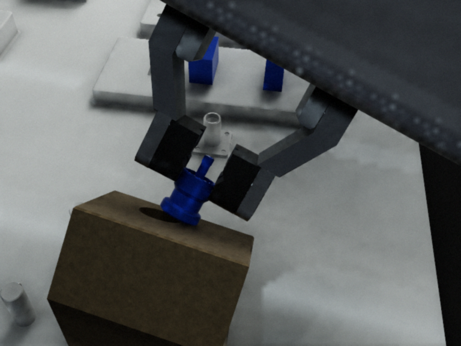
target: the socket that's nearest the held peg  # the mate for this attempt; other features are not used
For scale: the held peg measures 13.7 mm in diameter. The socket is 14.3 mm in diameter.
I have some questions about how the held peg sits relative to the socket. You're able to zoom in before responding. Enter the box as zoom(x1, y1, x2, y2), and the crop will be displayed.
zoom(120, 120, 260, 260)
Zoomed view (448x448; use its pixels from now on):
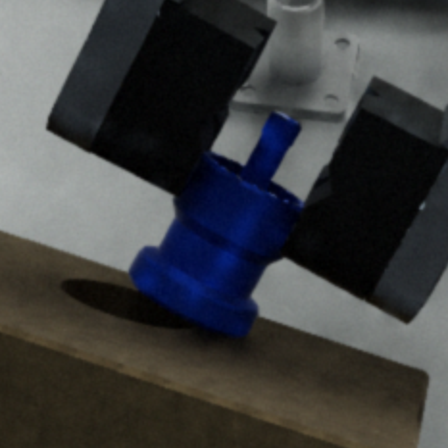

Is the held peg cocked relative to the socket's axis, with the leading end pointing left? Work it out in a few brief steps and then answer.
Leading end at (186, 305)
20 mm back along its center line: (280, 131)
If it were straight, that would be at (245, 117)
The difference has a component of 38.0 px right
At about 10.03 px/mm, that's 38.0 / 10.03 = 3.8 mm
Its tail end leans asin(3.8 / 20) = 11° that way, so its leading end points left
Final answer: Yes

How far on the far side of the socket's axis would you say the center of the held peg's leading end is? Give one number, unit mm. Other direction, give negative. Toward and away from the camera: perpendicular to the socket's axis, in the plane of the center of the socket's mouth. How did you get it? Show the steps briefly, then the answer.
Leading end at (186, 305), socket at (129, 303)
Gap along the axis ≈ 1.6 mm
Pushed straight in, it lands at (181, 320)
Its miss has a component of 1.1 px toward the camera
Scale that way ≈ 2.18 px/mm
Offset = 1.1 / 2.18 = 0.5 mm
Final answer: -0.5

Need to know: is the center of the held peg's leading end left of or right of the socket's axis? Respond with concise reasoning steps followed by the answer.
Leading end at (186, 305), socket at (129, 303)
Gap along the axis ≈ 1.6 mm
Pushed straight in, it lands at (181, 320)
Its miss has a component of 55.2 px right
Scale that way ≈ 9.94 px/mm
Offset = 55.2 / 9.94 = 5.6 mm
Final answer: Right

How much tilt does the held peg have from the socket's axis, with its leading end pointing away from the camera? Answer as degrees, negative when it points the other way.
0
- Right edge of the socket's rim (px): (197, 324)
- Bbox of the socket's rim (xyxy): [60, 279, 197, 329]
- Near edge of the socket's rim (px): (123, 318)
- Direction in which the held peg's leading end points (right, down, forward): [-0.48, 0.87, 0.08]
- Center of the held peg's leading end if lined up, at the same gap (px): (133, 288)
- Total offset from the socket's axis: 5.6 mm
